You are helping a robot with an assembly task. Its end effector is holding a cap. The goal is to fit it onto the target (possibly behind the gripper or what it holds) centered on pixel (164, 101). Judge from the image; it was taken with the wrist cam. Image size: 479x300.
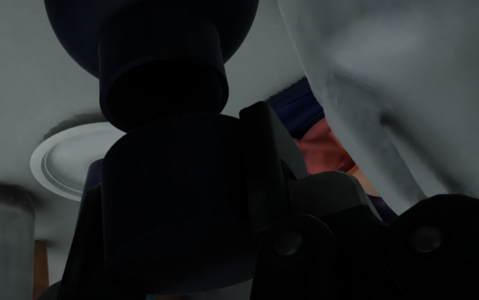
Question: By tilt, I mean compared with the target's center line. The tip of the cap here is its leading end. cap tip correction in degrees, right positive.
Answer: 2

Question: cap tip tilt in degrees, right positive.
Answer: -2

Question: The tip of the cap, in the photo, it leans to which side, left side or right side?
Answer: left

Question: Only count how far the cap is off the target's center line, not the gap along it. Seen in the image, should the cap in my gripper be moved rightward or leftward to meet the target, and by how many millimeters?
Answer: Leftward, 3.1 mm

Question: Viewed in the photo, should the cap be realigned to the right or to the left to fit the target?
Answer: Left

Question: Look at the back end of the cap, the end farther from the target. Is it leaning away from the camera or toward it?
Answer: Toward it

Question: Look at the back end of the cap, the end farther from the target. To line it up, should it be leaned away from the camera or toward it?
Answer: Away
